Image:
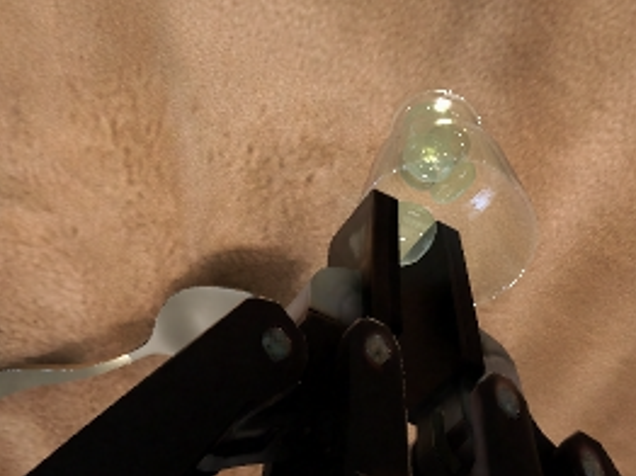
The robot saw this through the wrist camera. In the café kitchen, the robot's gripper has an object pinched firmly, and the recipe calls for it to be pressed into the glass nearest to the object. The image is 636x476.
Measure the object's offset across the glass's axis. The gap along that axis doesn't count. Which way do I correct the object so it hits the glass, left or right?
right

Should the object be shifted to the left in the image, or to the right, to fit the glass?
It should be shifted to the right.

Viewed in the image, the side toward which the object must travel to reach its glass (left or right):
Right

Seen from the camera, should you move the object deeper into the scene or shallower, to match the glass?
Deeper

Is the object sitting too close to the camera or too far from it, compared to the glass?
Too close

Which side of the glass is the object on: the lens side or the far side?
the lens side
